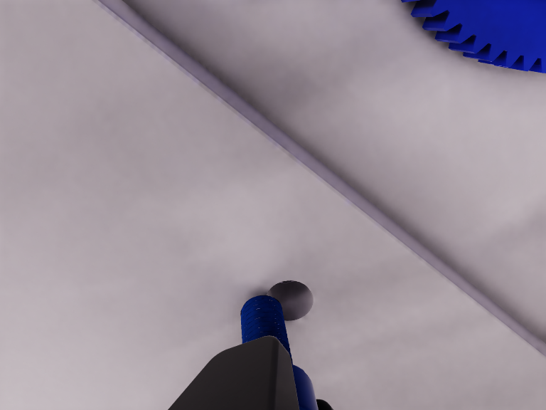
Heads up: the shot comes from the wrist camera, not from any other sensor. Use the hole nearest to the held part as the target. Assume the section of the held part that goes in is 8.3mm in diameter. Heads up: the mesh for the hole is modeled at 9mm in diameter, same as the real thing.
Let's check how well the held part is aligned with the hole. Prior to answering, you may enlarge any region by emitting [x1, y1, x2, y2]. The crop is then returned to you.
[180, 220, 340, 380]
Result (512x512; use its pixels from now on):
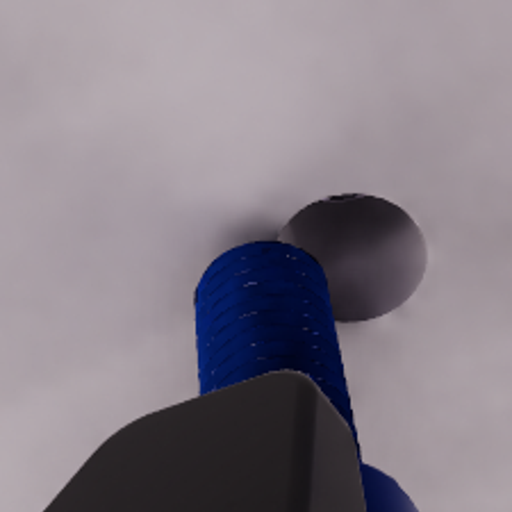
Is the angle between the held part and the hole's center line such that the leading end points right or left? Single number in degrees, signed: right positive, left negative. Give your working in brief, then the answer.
Leading end at [261, 291]
10 mm back along its center line: [274, 405]
If it were straight, that would be at [262, 406]
The difference has a component of 12.1 px right
At about 18.55 px/mm, that's 12.1 / 18.55 = 0.7 mm
Its rear end leans asin(0.7 / 10) = 4° that way, so its leading end points left
So: -4
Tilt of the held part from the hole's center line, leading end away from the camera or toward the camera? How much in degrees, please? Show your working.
Leading end at [261, 291]
10 mm back along its center line: [274, 405]
If it were straight, that would be at [262, 406]
The difference has a component of 0.1 px toward the camera
At about 14.66 px/mm, that's 0.1 / 14.66 = 0.0 mm
Its rear end leans asin(0.0 / 10) = 0° that way
So: 0°
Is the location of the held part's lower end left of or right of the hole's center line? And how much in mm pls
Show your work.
Leading end at [261, 291], hole at [350, 261]
Gap along the axis ≈ 1.3 mm
Pushed straight in, it lands at [261, 278]
Its miss has a component of 90.2 px left
Scale that way ≈ 16.29 px/mm
Offset = 90.2 / 16.29 = 5.5 mm
So: Left, 5.5 mm
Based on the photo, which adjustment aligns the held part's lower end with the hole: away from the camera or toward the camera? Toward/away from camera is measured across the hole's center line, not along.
Toward
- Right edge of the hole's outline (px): [425, 257]
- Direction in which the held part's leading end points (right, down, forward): [-0.09, -0.39, 0.92]
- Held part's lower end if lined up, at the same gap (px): [351, 274]
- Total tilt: 4°
